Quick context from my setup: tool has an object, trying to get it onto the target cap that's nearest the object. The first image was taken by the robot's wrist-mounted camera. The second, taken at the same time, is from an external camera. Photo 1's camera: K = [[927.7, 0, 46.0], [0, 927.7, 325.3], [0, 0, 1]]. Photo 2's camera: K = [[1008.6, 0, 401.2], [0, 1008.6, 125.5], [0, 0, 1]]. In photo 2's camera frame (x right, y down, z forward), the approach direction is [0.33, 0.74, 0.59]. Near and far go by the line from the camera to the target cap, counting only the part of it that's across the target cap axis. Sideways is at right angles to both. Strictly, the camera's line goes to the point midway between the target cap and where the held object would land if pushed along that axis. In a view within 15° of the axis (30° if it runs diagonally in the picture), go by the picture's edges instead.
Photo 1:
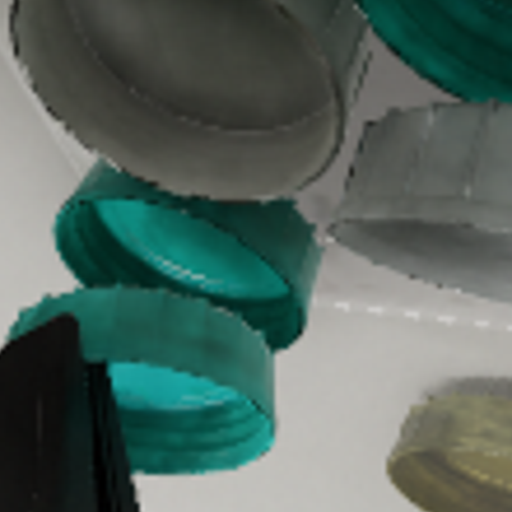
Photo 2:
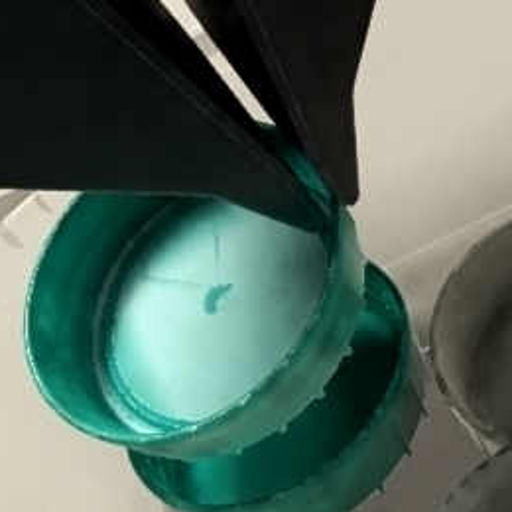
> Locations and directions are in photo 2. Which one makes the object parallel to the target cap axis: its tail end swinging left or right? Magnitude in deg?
9° right
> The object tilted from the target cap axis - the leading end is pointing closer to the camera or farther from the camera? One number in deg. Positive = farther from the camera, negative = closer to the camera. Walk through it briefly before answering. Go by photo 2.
Leading end at (222, 304)
10 mm back along its center line: (184, 272)
If it were straight, that would be at (186, 251)
The difference has a component of 13.0 px closer to the camera
At about 5.08 px/mm, that's 13.0 / 5.08 = 2.6 mm
Its tail end leans asin(2.6 / 10) = 15° that way, so its leading end points farther from the camera
Final answer: 15
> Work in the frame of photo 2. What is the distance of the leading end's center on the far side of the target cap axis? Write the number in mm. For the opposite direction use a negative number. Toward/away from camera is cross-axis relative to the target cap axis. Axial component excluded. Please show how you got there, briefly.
Photo 2: leading end at (222, 304), target cap at (264, 364)
Photo 1: leading end at (139, 350), target cap at (173, 282)
Let g be the gap along the axis, d the offset away from photo 2's camera, and s the offset to the right in photo 2
s ≈ 0.0 mm
In photo 2 it looks 9.2 mm out along the axis: 0.72 g + 0.7 d = 9.2
In photo 1 it looks -0.1 mm across the axis (right is positive): -0.67 d - 0.75 s = -0.1
Solving: g = 12.6 mm, d = 0.1 mm
Final answer: 0.1
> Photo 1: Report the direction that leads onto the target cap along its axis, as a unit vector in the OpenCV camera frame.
[0.44, -0.82, 0.37]
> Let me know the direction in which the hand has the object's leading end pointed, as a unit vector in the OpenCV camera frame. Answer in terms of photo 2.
[0.30, 0.52, 0.80]
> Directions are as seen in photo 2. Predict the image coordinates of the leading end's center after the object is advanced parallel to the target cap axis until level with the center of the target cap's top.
(263, 363)
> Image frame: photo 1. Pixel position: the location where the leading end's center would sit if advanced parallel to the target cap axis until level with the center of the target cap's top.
(172, 282)
